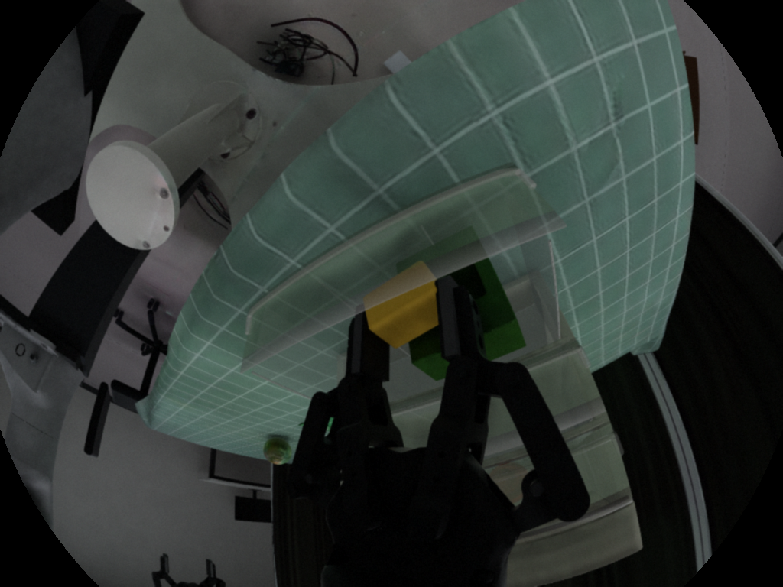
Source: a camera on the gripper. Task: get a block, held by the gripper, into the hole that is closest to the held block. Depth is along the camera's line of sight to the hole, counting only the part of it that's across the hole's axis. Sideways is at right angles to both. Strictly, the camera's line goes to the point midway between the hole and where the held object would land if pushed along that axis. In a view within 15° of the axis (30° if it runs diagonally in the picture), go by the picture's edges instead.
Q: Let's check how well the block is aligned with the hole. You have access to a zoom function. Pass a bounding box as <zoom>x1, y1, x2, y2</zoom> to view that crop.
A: <zoom>320, 220, 540, 440</zoom>
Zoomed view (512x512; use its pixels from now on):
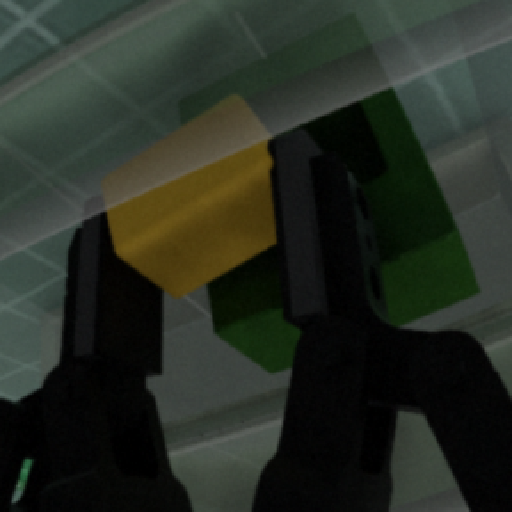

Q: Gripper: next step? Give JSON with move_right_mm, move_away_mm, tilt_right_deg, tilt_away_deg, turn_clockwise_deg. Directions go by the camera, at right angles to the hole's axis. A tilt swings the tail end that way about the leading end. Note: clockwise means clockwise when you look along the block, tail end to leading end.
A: {"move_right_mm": 20.8, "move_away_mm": 4.0, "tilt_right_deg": 1, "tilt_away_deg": -1, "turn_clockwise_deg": 8}

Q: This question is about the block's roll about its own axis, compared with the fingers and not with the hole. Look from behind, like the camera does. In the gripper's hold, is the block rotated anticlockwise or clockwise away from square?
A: It's rotated anticlockwise by 19 degrees.

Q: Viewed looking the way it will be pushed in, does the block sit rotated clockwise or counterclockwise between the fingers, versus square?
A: counterclockwise

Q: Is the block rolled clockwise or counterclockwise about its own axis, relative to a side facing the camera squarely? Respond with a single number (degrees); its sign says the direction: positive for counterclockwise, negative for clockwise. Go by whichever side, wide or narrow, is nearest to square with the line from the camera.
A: -19

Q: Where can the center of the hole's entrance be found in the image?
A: [301, 166]

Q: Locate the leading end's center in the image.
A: [232, 226]

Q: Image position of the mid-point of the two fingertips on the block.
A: [209, 206]

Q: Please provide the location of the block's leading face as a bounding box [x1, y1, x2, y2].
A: [156, 151, 319, 303]

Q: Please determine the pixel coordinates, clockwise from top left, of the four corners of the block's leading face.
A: [156, 229], [284, 151], [319, 222], [177, 303]

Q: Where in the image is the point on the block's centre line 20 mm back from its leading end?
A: [185, 179]

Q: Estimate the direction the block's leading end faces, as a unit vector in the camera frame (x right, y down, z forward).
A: [0.54, 0.53, 0.66]

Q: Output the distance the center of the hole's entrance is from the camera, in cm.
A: 15.4 cm

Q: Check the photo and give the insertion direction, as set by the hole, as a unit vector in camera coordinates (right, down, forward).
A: [0.52, 0.52, 0.67]

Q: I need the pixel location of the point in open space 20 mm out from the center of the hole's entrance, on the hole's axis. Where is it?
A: [265, 116]

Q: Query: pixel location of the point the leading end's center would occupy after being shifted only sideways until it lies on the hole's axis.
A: [294, 156]

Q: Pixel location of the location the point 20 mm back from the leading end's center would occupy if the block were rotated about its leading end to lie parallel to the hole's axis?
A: [187, 180]

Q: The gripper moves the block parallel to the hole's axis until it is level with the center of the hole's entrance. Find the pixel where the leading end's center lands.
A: [240, 235]
